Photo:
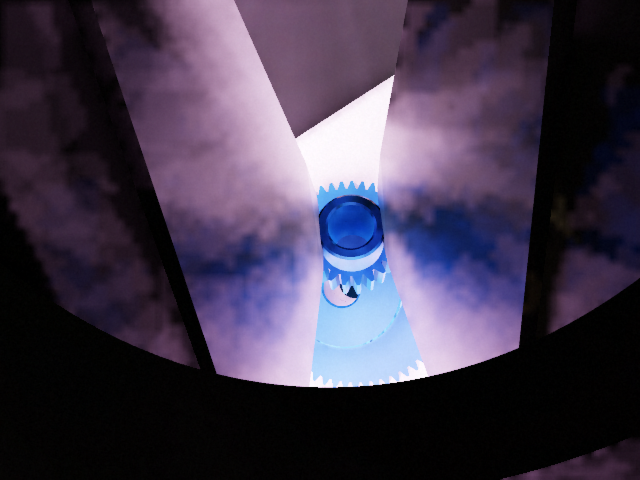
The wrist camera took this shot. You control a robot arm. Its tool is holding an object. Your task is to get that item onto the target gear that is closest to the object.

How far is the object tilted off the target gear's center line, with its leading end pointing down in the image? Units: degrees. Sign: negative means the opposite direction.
17.3
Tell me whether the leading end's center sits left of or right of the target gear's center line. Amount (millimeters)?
Right, 4.1 mm
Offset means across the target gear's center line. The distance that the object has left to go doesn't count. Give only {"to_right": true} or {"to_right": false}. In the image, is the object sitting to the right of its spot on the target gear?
{"to_right": true}
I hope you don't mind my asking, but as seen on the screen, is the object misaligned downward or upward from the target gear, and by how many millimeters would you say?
Upward, 9.6 mm
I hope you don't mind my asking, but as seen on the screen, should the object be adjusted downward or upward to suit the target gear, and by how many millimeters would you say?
Downward, 9.6 mm
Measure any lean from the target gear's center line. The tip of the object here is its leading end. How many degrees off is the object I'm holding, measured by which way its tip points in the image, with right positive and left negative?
-9.3°
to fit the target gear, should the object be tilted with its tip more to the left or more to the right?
right
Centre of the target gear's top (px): (341, 287)
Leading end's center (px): (352, 253)
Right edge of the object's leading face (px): (394, 255)
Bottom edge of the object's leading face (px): (352, 294)
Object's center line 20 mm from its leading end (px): (350, 226)
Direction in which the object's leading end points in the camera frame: [0.09, 0.32, 0.94]
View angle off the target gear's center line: 13.1 deg
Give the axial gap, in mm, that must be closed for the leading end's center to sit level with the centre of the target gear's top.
Hard to tell when looking along the axis: probably 2 to 15 mm. A side view would settle it.
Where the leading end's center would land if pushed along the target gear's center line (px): (355, 252)
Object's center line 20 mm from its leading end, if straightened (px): (335, 253)
